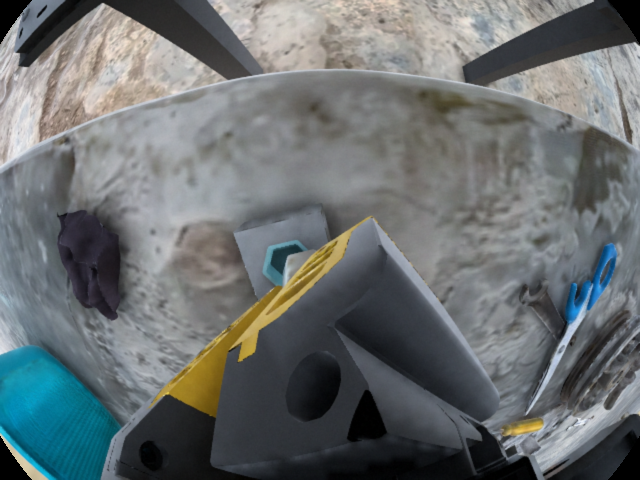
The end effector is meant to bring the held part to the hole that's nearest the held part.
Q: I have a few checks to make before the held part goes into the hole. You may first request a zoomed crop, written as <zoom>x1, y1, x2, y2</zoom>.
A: <zoom>230, 190, 370, 330</zoom>
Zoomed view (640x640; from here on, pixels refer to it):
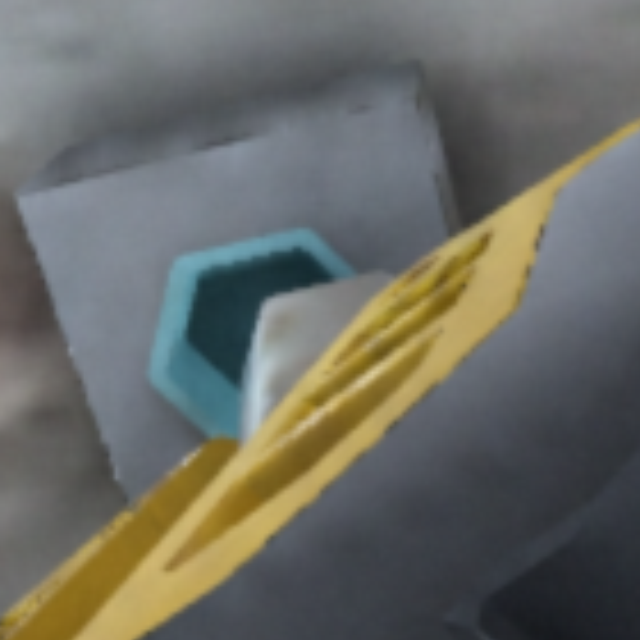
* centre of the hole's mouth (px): (273, 353)
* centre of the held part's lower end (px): (351, 360)
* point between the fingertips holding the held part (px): (368, 418)
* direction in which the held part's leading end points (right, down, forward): [-0.10, -0.58, 0.81]
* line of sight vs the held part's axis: 42 degrees
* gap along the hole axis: 5.2 mm
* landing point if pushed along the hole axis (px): (355, 336)

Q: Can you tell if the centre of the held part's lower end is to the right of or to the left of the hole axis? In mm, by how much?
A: 6.7 mm right

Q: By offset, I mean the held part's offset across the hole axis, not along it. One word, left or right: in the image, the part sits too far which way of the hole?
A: right

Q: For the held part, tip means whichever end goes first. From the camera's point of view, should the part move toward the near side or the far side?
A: Toward the far side.

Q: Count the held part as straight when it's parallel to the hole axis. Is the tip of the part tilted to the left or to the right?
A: The tip is tilted to the left.

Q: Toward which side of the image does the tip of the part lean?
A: Left

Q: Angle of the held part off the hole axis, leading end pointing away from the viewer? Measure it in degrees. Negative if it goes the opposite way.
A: -15
